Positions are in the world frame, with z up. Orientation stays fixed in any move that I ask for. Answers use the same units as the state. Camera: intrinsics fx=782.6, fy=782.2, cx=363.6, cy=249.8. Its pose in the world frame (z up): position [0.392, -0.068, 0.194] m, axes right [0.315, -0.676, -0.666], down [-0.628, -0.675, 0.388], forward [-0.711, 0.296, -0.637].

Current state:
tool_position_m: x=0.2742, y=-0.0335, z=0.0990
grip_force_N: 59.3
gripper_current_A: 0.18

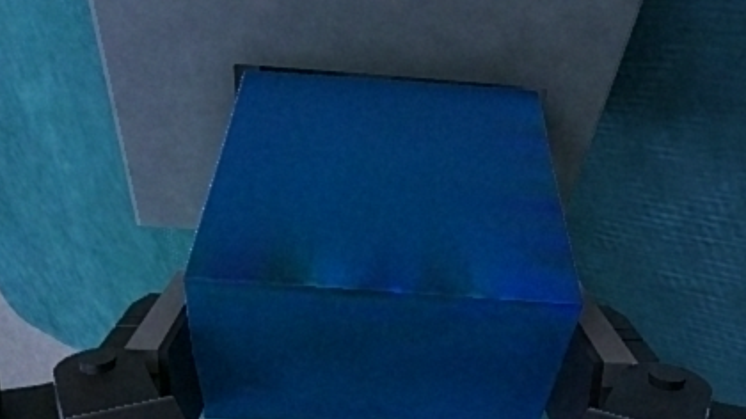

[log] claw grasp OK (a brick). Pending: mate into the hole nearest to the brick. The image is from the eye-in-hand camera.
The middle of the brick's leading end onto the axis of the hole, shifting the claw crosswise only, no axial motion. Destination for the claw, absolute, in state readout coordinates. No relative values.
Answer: x=0.2716, y=-0.0339, z=0.0986
